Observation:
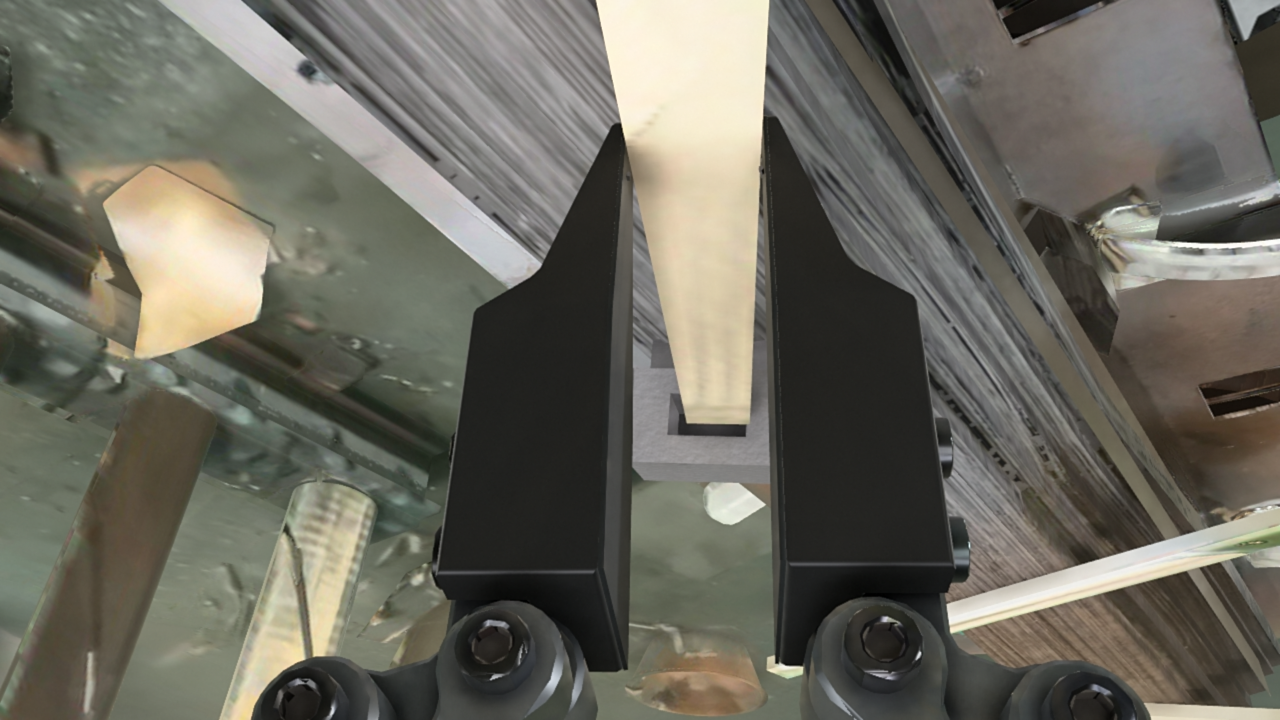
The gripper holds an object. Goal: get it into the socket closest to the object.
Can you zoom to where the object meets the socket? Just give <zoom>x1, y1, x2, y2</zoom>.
<zoom>600, 310, 810, 520</zoom>
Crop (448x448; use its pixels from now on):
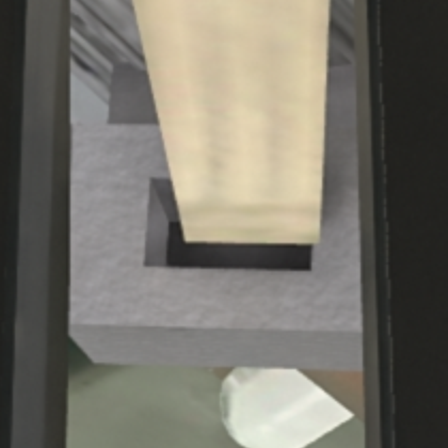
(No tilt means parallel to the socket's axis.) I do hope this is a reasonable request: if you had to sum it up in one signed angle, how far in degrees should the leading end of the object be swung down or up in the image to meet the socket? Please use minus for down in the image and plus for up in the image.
+3°
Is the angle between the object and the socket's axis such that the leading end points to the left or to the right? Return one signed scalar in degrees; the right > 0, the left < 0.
-1
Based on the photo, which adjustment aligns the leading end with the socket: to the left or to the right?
left
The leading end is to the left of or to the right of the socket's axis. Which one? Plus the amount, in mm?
2.7 mm right
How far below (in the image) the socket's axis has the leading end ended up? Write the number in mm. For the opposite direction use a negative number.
-0.3
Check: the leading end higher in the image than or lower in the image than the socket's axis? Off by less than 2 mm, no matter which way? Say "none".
none
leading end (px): (253, 215)
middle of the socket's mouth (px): (229, 224)
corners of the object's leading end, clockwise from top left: (186, 188), (321, 189), (321, 243), (185, 242)
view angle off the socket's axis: 11°
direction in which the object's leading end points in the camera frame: [0.08, 0.27, 0.96]
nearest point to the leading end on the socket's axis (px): (228, 219)
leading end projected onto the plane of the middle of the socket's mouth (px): (254, 220)
